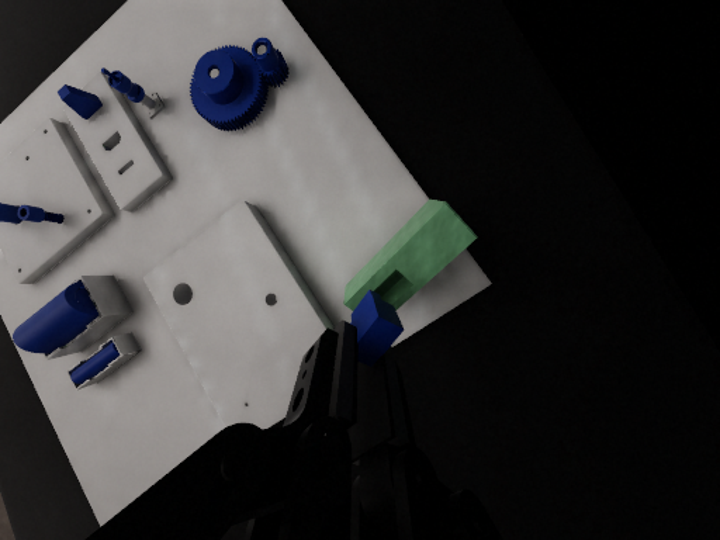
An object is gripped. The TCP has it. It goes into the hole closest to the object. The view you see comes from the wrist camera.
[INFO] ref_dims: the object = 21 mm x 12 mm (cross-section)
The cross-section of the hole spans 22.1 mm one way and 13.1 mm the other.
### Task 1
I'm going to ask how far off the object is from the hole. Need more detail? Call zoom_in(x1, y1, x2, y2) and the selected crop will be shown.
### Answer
zoom_in(300, 220, 460, 380)
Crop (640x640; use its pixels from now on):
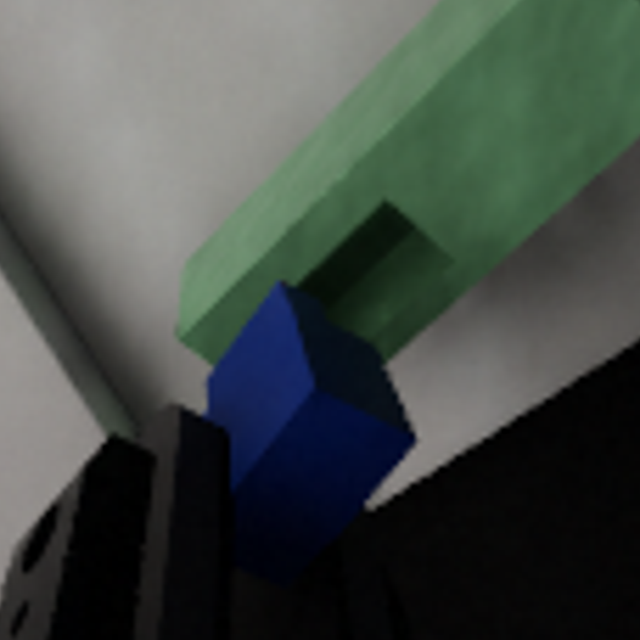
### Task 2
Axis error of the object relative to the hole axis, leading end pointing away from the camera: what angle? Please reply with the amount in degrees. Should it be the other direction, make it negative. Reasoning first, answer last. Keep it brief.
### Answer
If it were straight, the object would be seen about 31° from end-on
It's seen about 33° from end-on
Its rear end leans 33 - 31 = 2° further from the camera, so its leading end points nearer to the camera
=> -2
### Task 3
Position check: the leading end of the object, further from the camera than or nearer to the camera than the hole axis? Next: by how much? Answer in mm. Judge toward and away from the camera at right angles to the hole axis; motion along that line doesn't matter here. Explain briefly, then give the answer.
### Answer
Leading end at (268, 344), hole at (360, 287)
Gap along the axis ≈ 9.8 mm
Pushed straight in, it lands at (264, 306)
Its miss has a component of 0.2 px further from the camera
Scale that way ≈ 6.69 px/mm
Offset = 0.2 / 6.69 = 0.0 mm
=> 0.0 mm
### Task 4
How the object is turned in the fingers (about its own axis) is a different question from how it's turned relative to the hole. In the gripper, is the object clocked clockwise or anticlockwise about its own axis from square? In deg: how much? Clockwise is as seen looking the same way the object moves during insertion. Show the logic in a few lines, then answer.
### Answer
Across its leading end, its midline runs from (231, 393) to (306, 293)
Square in the fingers, that would run from (229, 393) to (308, 294)
So it's rolled about 1° anticlockwise
=> anticlockwise, 1°
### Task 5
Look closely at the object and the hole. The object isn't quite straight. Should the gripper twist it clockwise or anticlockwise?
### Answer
clockwise
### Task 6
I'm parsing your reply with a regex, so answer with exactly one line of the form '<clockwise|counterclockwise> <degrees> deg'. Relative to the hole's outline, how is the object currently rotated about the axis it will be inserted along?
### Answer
counterclockwise 9 deg
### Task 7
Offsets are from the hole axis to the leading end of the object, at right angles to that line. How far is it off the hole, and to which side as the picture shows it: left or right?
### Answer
13.0 mm to the left
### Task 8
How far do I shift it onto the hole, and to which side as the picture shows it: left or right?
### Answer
13.0 mm to the right
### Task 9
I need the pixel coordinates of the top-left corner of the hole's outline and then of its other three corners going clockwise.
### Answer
(267, 313), (386, 198), (455, 260), (337, 369)
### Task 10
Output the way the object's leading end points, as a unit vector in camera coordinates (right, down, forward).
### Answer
[-0.09, -0.38, 0.92]
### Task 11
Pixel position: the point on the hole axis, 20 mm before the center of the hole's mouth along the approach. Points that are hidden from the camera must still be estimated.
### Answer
(387, 370)
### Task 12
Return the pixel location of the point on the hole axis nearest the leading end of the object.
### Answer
(372, 324)
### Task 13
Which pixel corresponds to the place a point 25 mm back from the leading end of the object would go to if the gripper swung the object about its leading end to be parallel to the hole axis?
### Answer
(280, 481)
